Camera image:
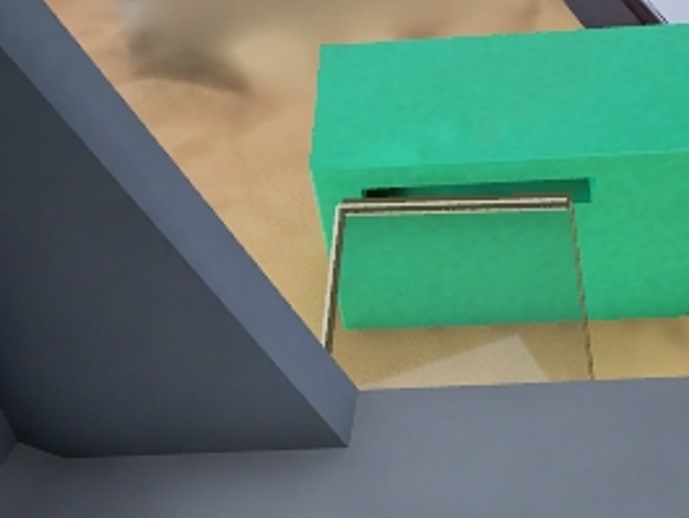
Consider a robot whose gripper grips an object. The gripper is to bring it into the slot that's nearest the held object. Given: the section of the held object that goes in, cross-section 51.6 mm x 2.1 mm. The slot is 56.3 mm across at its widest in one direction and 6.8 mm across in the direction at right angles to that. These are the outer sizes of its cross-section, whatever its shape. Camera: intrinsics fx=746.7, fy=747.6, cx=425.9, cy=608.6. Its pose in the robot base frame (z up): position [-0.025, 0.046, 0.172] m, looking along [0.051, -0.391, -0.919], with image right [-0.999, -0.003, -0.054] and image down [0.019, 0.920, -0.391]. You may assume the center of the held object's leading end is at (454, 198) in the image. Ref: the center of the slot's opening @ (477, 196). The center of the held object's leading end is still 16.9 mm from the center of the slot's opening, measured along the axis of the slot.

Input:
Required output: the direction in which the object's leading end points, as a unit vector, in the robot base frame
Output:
[-0.01, -1.00, -0.05]

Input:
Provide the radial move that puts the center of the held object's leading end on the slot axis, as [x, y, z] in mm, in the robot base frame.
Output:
[-5.5, 0.0, -13.0]

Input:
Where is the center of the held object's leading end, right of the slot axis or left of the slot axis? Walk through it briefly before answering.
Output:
Leading end at (454, 198), slot at (477, 196)
Gap along the axis ≈ 16.9 mm
Pushed straight in, it lands at (453, 145)
Its miss has a component of 22.3 px left
Scale that way ≈ 4.24 px/mm
Offset = 22.3 / 4.24 = 5.3 mm
Answer: Left

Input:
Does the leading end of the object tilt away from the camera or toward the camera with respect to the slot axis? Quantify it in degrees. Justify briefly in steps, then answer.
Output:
Leading end at (454, 198)
30 mm back along its center line: (454, 296)
If it were straight, that would be at (456, 302)
The difference has a component of 5.4 px toward the camera
At about 3.8 px/mm, that's 5.4 / 3.8 = 1.4 mm
Its rear end leans asin(1.4 / 30) = 3° that way, so its leading end points away from the camera
Answer: Away, 3°

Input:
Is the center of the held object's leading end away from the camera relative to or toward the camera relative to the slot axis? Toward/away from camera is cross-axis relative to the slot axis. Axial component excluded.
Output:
Toward

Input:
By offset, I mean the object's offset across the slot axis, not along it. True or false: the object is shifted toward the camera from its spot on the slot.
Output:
True

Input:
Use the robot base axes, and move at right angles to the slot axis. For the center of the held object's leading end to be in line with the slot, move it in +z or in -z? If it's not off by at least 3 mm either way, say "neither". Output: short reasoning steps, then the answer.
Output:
Move right ≈ 5.3 mm, along [-1.00, 0.00, 0.02]
Move away from the camera ≈ 13.1 mm, along [-0.02, 0.00, -1.00]
z: 5.3 × 0.02 + 13.1 × -1.0 = -13.0 mm
Answer: -z

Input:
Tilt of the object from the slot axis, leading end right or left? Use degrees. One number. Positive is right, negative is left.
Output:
0
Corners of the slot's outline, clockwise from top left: (360, 189), (595, 177), (591, 202), (364, 213)
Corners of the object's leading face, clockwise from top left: (340, 198), (570, 188), (569, 197), (342, 207)
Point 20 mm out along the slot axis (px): (479, 256)
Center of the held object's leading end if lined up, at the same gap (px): (479, 246)
